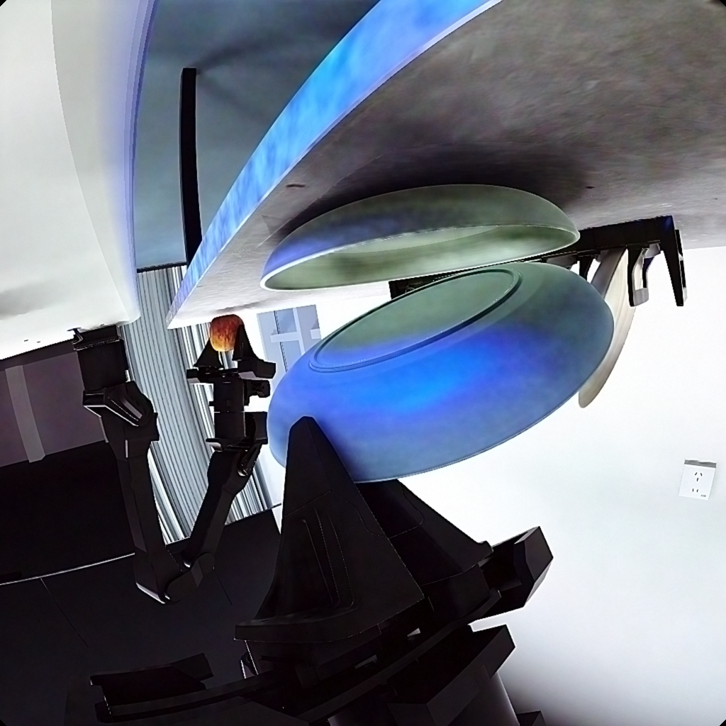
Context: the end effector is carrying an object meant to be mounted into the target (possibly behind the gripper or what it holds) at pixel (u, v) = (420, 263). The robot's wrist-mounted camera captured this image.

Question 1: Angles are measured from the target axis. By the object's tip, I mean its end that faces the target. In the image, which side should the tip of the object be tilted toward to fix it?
Right
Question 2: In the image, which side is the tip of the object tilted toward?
Left
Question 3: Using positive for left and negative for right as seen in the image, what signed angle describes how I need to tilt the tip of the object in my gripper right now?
-14°
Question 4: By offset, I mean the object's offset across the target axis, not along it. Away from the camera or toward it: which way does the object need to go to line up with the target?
away
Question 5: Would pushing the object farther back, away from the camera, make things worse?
No
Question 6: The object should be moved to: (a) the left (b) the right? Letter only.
b
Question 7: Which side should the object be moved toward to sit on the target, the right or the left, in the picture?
right
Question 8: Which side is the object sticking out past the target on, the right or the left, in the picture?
left
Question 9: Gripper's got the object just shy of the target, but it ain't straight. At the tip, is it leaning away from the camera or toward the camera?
Toward
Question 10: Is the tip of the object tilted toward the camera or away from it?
toward
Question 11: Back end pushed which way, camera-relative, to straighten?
Toward the camera.
